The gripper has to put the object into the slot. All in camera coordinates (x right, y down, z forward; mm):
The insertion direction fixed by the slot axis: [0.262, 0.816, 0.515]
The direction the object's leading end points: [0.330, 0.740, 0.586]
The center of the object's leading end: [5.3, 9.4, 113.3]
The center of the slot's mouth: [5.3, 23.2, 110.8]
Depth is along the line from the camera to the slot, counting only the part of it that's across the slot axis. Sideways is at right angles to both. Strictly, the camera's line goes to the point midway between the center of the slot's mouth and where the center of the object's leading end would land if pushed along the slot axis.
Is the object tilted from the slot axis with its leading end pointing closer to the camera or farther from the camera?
farther

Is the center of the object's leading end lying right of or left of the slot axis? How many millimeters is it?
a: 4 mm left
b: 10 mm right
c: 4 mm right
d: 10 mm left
c

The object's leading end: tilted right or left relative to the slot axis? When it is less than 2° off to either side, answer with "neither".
right

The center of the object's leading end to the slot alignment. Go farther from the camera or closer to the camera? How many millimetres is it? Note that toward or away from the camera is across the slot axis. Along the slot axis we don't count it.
closer, 9 mm
